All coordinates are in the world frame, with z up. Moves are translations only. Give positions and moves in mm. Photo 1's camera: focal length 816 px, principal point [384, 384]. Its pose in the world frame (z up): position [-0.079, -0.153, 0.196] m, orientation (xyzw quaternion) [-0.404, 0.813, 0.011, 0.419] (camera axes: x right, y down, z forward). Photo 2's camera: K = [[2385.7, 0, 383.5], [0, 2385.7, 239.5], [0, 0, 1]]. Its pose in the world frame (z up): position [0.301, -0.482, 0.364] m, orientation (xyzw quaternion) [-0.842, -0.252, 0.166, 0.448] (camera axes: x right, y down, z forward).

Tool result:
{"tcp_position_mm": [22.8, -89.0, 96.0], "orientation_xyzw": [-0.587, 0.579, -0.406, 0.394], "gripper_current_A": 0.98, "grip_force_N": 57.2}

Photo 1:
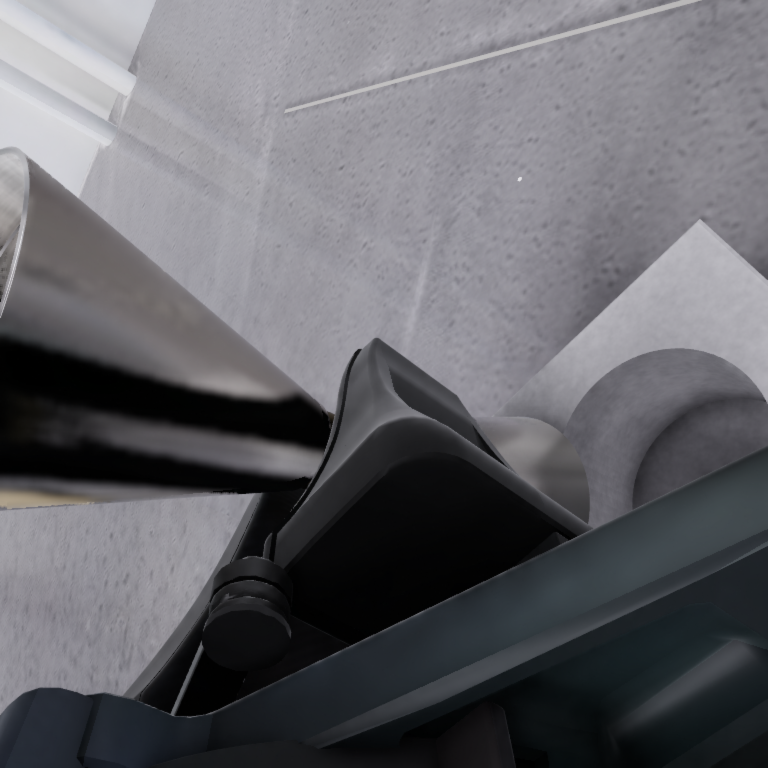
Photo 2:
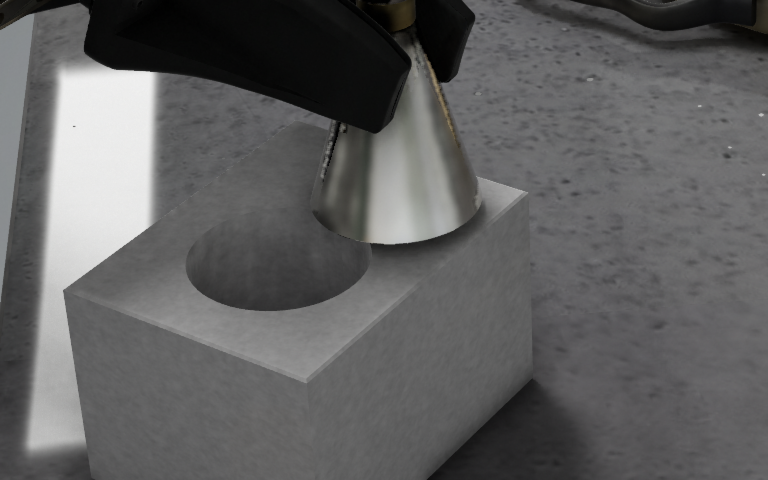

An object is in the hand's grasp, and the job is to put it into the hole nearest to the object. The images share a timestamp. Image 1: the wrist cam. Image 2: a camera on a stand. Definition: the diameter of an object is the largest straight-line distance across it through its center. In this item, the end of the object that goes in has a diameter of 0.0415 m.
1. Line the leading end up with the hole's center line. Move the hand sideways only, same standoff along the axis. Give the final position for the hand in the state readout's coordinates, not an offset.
[11.2, -121.1, 96.0]
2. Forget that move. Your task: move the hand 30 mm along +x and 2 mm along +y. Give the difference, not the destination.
[30.0, 2.0, 0.0]
